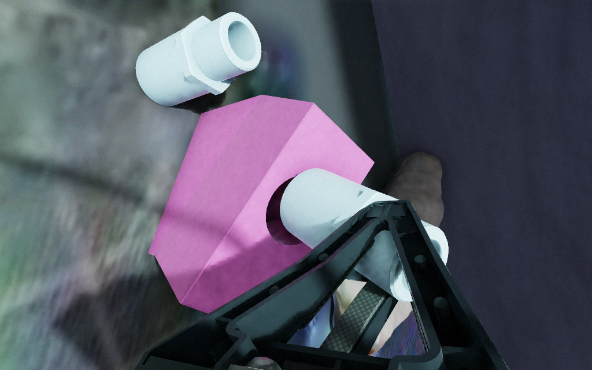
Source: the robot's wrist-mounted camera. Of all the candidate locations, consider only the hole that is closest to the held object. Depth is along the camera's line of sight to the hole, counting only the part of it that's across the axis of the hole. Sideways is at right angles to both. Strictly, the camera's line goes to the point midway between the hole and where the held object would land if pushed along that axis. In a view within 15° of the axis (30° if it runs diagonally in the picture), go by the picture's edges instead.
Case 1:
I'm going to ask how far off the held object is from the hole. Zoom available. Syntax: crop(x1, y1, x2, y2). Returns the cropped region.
crop(260, 90, 460, 290)
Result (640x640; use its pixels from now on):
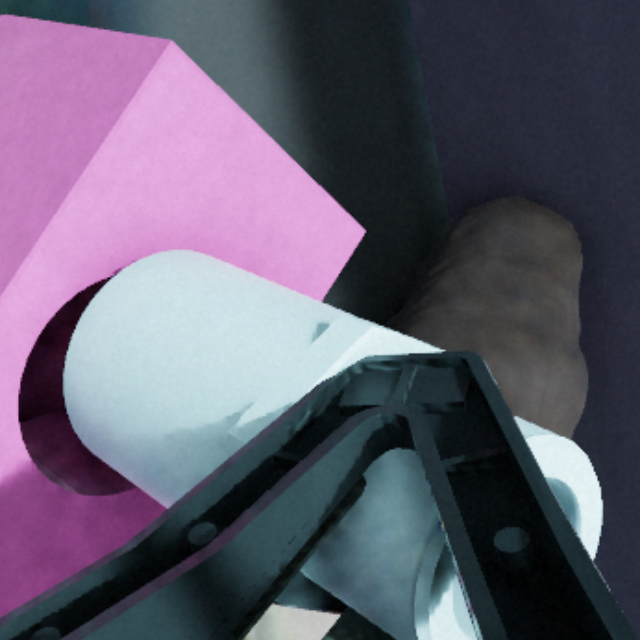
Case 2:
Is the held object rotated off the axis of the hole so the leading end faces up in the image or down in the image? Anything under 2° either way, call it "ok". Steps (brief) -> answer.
Leading end at (161, 360)
30 mm back along its center line: (306, 442)
If it were straight, that would be at (306, 439)
The difference has a component of 2.5 px down in the image
At about 8.66 px/mm, that's 2.5 / 8.66 = 0.3 mm
Its tail end leans asin(0.3 / 30) = 1° that way, so its leading end points up in the image
So: ok
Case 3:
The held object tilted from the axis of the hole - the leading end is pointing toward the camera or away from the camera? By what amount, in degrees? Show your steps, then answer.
Leading end at (161, 360)
30 mm back along its center line: (306, 442)
If it were straight, that would be at (306, 439)
The difference has a component of 0.9 px away from the camera
At about 6.02 px/mm, that's 0.9 / 6.02 = 0.1 mm
Its tail end leans asin(0.1 / 30) = 0° that way
So: 0°
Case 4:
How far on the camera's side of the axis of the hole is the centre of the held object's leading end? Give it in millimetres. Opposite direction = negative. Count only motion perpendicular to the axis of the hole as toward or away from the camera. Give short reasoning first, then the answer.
Leading end at (161, 360), hole at (123, 386)
Gap along the axis ≈ 2.4 mm
Pushed straight in, it lands at (152, 355)
Its miss has a component of 10.2 px away from the camera
Scale that way ≈ 5.73 px/mm
Offset = 10.2 / 5.73 = 1.8 mm
So: -1.8
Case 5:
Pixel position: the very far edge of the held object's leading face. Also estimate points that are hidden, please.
(234, 403)
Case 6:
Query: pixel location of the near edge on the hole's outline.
(36, 338)
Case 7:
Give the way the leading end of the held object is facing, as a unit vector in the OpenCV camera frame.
[-0.52, -0.28, 0.81]
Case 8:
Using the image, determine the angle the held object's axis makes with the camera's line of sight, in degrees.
40
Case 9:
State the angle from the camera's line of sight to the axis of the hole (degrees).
38
